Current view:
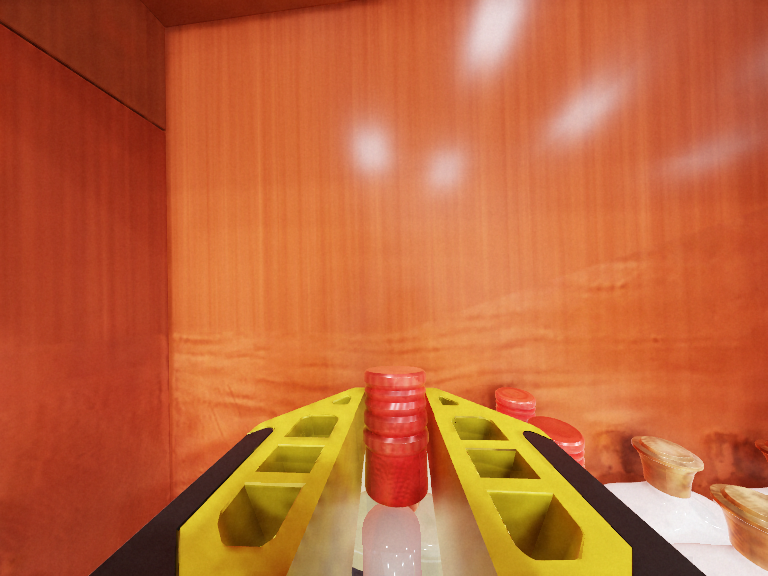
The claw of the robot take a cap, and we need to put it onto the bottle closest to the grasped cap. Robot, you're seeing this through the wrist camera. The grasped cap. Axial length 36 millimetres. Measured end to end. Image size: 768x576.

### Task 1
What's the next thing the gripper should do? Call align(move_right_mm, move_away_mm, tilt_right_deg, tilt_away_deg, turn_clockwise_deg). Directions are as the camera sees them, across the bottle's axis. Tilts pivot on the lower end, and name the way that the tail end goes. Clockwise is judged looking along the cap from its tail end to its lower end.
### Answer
align(-2.0, -2.6, -1, -12, 0)
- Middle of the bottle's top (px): (391, 527)
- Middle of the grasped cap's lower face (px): (396, 485)
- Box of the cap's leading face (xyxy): [365, 467, 428, 509]
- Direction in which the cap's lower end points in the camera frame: [0.01, 0.98, -0.21]

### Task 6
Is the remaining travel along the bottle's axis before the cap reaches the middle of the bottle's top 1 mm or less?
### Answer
No
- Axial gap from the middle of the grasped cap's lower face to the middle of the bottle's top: 11 mm
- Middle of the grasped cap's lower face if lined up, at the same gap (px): (390, 493)
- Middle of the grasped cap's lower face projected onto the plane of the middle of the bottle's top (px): (397, 519)
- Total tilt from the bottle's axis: 12°
